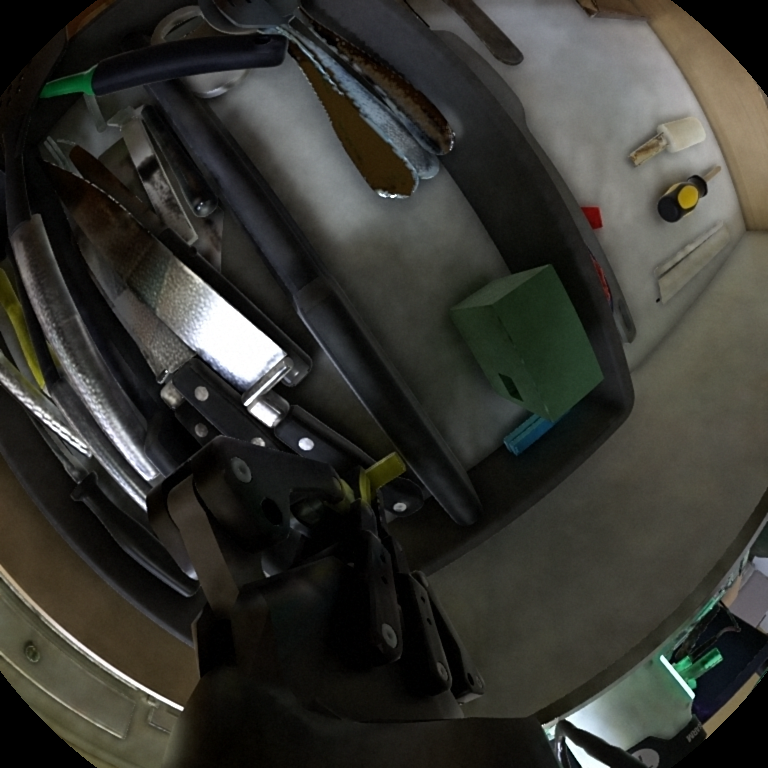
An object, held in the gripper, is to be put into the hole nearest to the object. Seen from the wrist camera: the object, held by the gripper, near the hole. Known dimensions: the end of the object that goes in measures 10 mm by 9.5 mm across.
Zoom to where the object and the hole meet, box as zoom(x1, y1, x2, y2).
zoom(330, 270, 590, 530)
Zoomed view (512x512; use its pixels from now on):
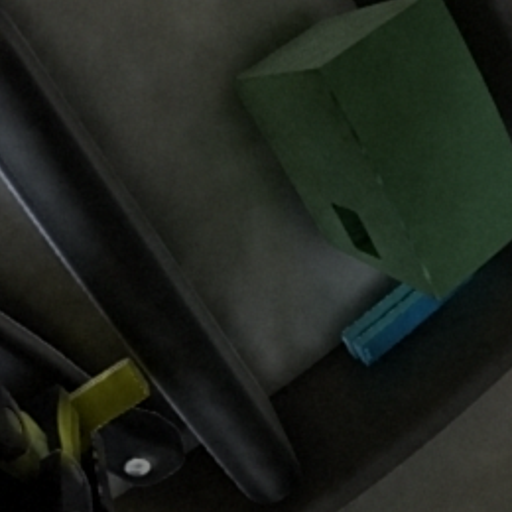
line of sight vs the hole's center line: 73.7°
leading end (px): [139, 374]
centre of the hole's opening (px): [355, 231]
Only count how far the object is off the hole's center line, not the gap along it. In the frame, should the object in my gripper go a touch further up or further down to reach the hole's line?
down
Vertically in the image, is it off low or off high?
High
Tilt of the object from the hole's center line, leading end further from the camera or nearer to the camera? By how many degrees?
0.0°
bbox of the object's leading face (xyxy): [128, 355, 150, 395]
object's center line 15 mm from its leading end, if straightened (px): [88, 408]
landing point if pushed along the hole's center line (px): [349, 226]
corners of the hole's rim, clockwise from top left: [329, 202], [356, 211], [382, 261], [355, 248]
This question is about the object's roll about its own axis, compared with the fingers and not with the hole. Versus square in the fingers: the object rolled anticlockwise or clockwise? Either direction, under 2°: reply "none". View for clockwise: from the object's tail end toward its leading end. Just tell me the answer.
anticlockwise
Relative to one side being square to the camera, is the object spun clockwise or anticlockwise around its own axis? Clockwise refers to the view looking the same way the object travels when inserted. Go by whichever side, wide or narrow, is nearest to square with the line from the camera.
clockwise
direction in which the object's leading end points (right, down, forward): [0.83, -0.56, -0.03]
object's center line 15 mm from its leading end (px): [88, 407]
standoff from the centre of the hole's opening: 62.9 mm
